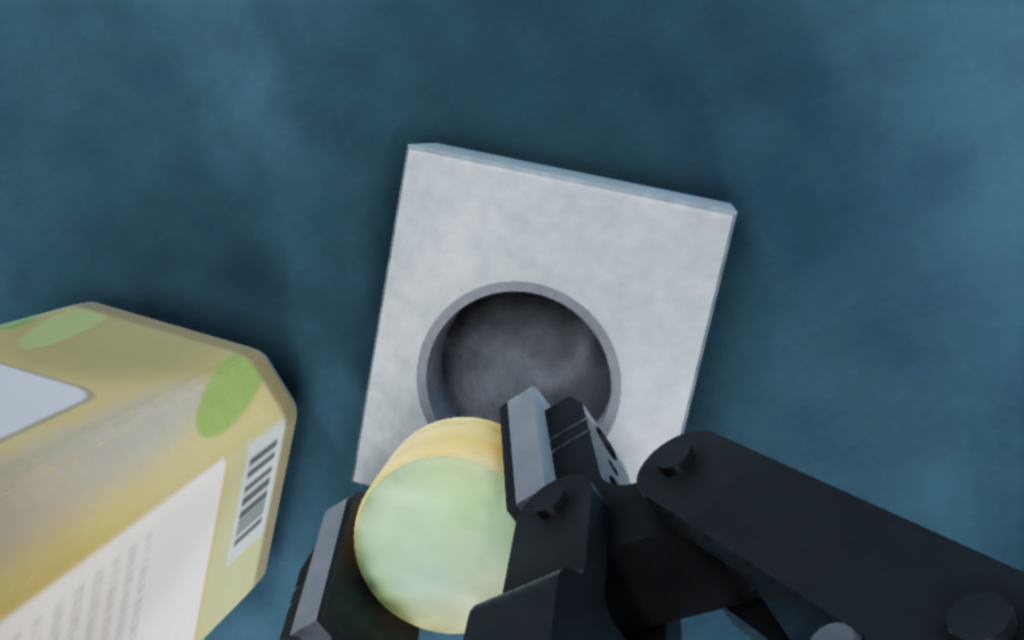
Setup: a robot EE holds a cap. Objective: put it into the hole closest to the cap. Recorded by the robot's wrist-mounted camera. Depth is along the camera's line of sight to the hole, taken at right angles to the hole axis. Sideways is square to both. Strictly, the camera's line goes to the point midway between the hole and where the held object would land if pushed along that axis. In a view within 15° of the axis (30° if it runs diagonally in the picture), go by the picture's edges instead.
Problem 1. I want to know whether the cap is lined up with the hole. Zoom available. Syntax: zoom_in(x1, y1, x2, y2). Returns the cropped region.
zoom_in(200, 120, 720, 640)
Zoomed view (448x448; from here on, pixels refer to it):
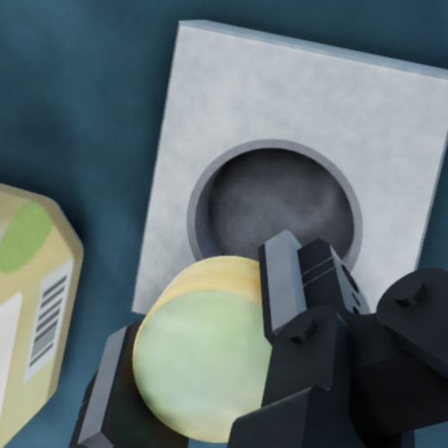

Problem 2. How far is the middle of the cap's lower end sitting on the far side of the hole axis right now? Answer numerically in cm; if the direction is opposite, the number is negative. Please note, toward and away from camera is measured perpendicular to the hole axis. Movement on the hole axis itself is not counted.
2.09

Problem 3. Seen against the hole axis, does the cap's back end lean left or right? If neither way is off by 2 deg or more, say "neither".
Right

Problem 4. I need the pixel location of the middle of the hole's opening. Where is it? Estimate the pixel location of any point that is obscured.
[273, 227]

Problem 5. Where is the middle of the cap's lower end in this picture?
[230, 328]

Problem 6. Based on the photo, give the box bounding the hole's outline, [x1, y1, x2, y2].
[195, 148, 353, 303]

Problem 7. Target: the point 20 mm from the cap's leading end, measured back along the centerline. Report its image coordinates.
[215, 366]

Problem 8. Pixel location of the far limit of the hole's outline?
[235, 292]

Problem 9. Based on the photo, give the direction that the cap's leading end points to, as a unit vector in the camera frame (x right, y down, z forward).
[0.10, -0.18, 0.98]

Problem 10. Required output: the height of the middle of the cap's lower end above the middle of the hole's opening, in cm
1.01 cm

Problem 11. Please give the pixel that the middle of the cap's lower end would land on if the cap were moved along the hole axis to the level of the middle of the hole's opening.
[240, 311]

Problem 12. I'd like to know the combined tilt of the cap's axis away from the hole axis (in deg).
4 deg
